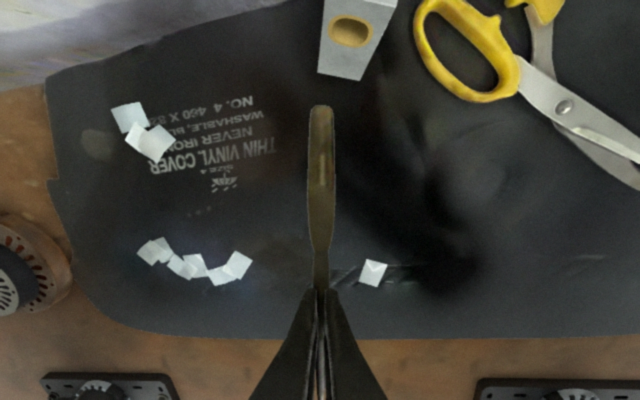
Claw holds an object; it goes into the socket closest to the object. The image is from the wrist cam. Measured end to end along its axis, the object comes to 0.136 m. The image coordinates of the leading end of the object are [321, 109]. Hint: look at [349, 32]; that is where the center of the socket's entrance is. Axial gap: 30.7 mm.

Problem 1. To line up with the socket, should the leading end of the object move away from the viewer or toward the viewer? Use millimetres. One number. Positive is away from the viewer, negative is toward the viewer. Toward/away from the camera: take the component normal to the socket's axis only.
-13.5

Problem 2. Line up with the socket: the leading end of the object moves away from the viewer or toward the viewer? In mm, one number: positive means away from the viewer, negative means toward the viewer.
-13.5

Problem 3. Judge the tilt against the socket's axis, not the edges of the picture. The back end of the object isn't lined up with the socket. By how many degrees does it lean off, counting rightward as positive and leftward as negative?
+8°

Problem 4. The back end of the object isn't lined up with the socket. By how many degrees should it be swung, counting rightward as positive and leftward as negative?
-8°

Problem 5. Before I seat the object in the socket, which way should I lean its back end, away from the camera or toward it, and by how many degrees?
Away from the camera, by 11 degrees.
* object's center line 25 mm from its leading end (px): [321, 154]
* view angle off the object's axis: 58 deg
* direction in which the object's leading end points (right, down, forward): [0.01, -0.99, 0.15]
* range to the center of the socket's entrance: 12.3 cm
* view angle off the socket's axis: 53 deg
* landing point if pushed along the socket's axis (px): [330, 49]
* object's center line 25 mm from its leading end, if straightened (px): [314, 156]
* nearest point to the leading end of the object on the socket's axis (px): [339, 100]
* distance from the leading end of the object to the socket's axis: 15.6 mm
